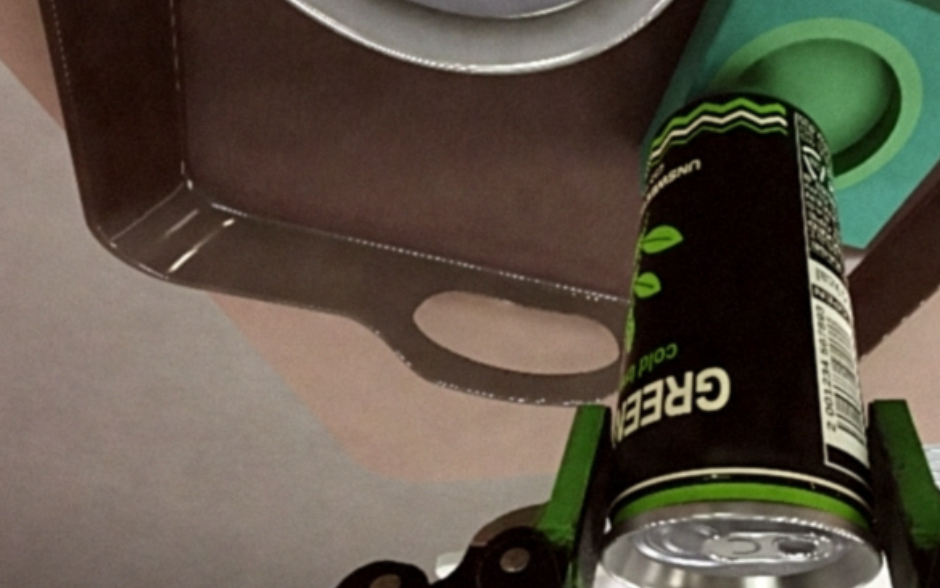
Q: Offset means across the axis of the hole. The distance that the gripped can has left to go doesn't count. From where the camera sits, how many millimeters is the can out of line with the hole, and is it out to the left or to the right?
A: 22.6 mm, to the left
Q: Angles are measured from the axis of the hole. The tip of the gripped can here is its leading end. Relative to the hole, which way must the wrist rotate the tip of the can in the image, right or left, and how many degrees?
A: Left, 5.6 degrees
